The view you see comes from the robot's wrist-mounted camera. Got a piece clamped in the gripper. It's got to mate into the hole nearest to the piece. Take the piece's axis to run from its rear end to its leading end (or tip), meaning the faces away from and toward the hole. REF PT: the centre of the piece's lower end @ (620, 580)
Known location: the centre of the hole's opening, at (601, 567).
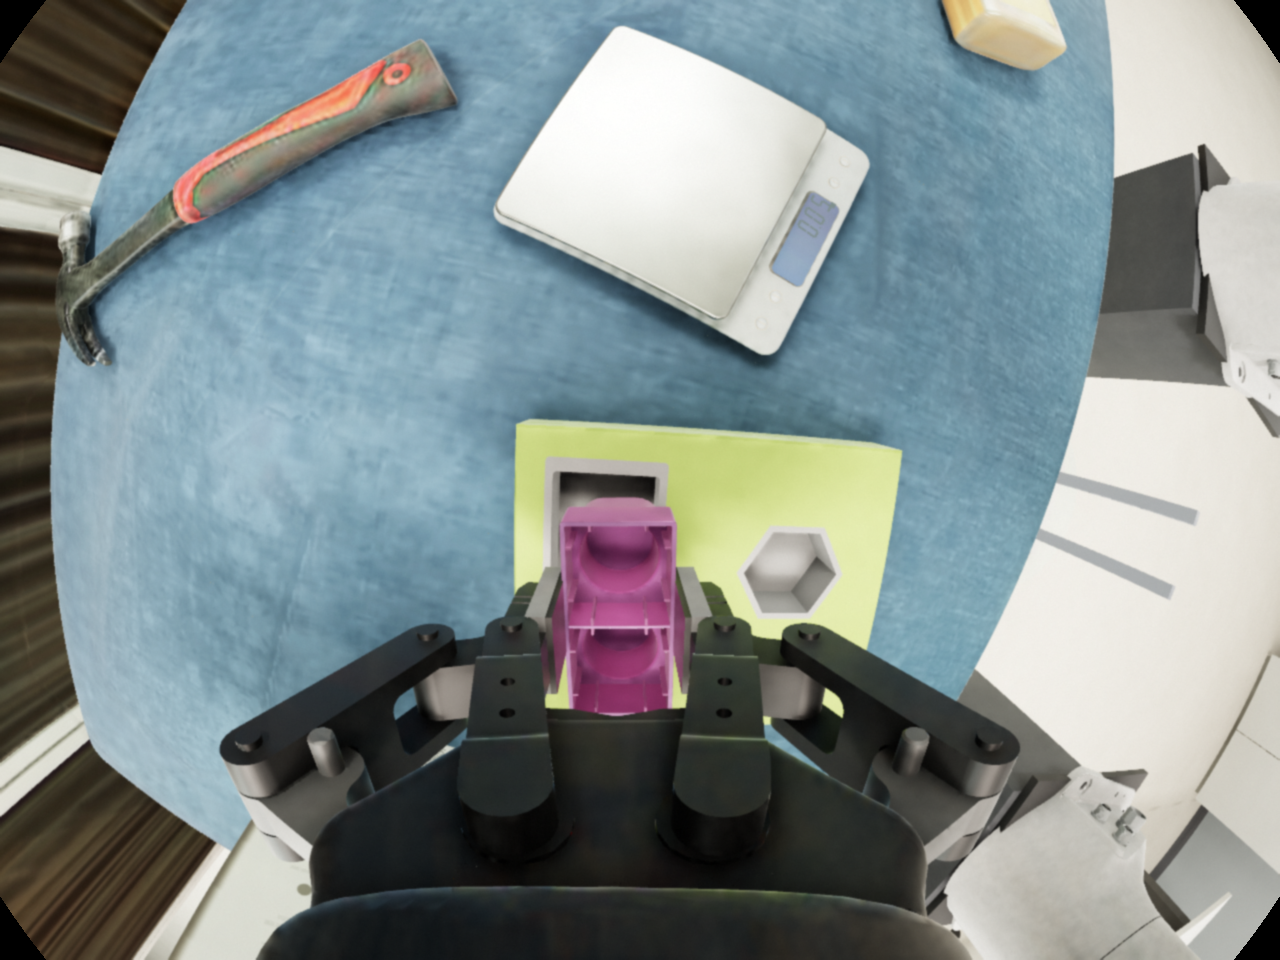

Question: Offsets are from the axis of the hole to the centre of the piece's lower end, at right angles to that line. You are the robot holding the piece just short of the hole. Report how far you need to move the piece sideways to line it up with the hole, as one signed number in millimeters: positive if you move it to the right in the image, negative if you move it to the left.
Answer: -7.0 mm

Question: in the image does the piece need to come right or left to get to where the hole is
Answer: left

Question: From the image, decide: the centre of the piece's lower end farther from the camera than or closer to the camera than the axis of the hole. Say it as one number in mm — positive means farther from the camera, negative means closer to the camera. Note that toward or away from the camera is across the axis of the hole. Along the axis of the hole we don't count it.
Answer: 1.8

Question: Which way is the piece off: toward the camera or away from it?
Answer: Away from the camera, 1.8 mm.

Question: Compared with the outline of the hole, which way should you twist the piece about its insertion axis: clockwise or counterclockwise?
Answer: Twist it clockwise.
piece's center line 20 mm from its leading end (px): (619, 602)
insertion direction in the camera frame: [-0.03, -0.18, 0.98]
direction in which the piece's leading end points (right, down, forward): [-0.03, -0.17, 0.98]
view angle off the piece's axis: 21°
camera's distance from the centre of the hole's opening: 19.1 cm
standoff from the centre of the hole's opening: 7.0 mm
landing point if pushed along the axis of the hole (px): (620, 573)
